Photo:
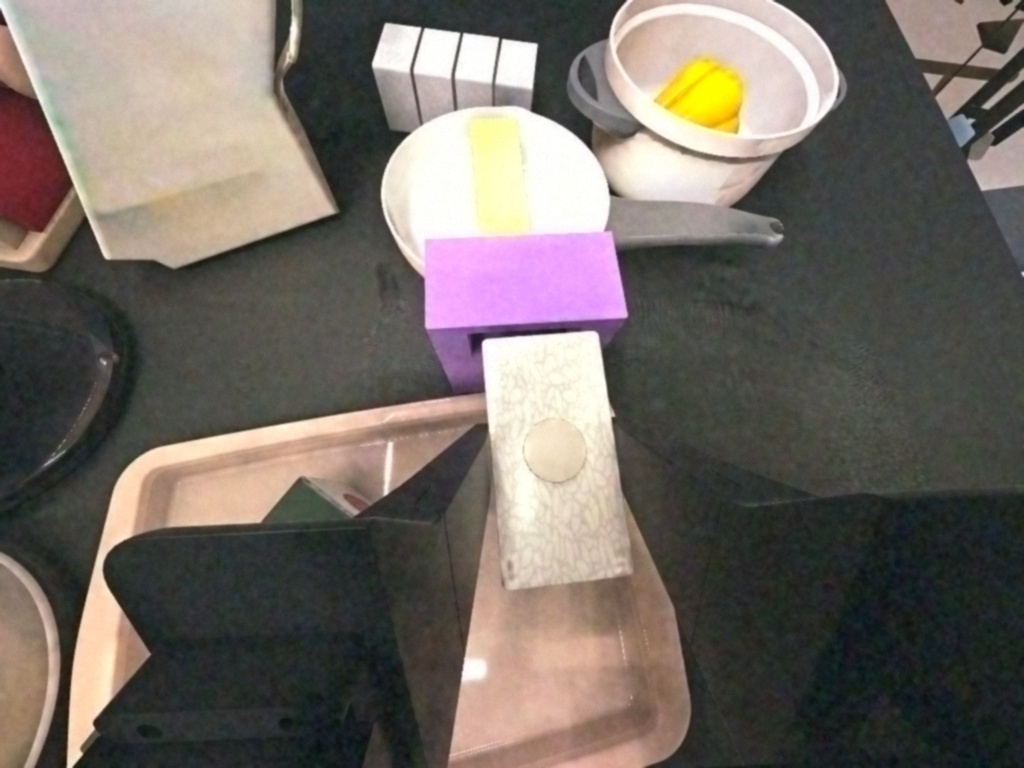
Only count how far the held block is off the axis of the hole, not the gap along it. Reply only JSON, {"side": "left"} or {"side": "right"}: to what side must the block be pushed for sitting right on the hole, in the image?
{"side": "left"}

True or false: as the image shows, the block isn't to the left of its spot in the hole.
True

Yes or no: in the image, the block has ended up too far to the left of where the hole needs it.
No

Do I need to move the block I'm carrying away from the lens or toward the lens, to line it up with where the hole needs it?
I need to move it away from the lens.

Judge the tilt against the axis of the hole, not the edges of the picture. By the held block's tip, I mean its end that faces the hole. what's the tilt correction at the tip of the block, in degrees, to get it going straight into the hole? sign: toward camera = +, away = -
-5°

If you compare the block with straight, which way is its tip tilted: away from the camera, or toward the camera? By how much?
Toward the camera, 5 degrees

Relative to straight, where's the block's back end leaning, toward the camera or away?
It's leaning away from the camera.

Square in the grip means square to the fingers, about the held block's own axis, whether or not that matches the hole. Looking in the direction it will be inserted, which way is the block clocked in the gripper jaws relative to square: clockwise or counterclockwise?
Clockwise

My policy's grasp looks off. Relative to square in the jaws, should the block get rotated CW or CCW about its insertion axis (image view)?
CCW
